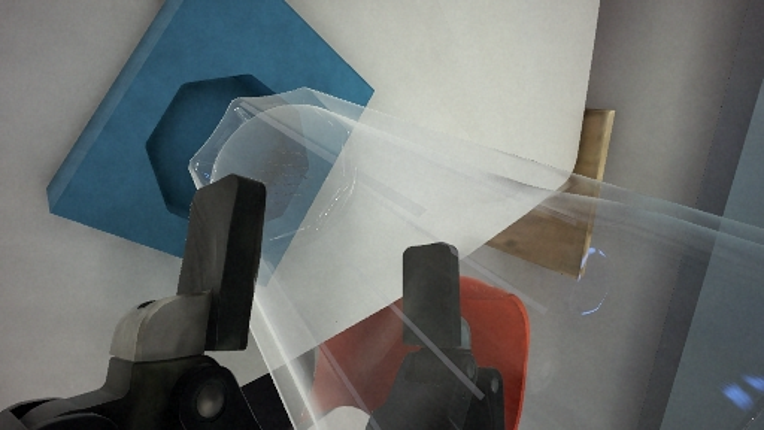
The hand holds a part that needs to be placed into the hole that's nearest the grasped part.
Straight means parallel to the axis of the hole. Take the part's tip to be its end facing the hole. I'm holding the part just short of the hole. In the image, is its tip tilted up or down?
Up
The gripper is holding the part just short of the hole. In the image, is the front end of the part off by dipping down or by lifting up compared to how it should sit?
up
